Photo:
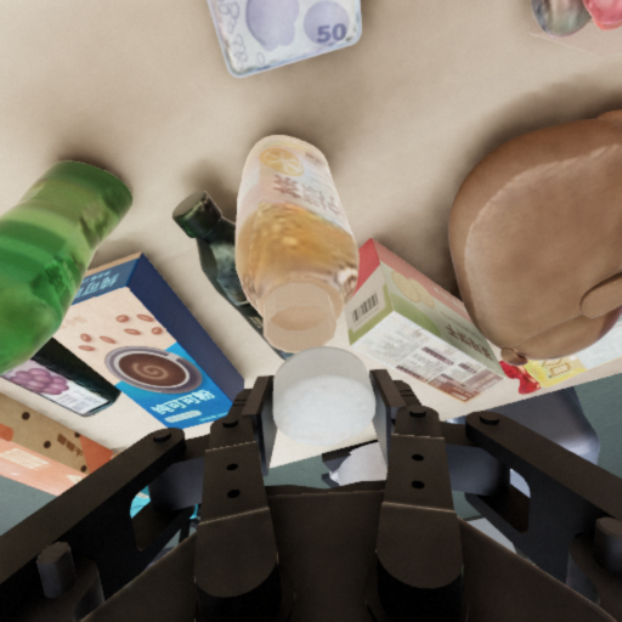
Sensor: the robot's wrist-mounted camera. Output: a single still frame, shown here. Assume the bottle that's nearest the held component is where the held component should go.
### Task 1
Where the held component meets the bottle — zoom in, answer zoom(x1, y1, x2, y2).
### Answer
zoom(260, 260, 440, 440)
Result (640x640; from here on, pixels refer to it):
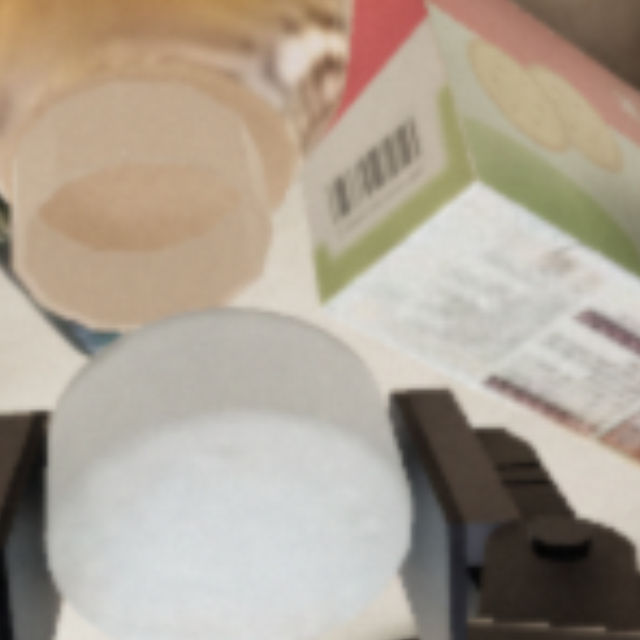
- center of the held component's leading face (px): [216, 435]
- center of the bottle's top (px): [142, 250]
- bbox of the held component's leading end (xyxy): [47, 304, 384, 551]
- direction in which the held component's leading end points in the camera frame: [-0.07, -0.55, 0.83]
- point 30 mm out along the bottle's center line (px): [156, 448]
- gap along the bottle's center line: 25.7 mm
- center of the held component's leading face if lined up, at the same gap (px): [153, 416]
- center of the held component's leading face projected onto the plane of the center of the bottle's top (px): [198, 270]
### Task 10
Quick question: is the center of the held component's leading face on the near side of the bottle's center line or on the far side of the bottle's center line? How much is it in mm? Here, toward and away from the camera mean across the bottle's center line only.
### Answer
far side, 4.7 mm
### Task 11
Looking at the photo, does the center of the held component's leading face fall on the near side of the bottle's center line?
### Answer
no
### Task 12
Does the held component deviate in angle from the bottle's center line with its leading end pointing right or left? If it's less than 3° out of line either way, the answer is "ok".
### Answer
ok
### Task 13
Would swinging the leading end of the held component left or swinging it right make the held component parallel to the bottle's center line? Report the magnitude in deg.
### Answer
right, 1°
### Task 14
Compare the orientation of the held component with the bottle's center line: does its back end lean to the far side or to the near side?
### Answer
near side
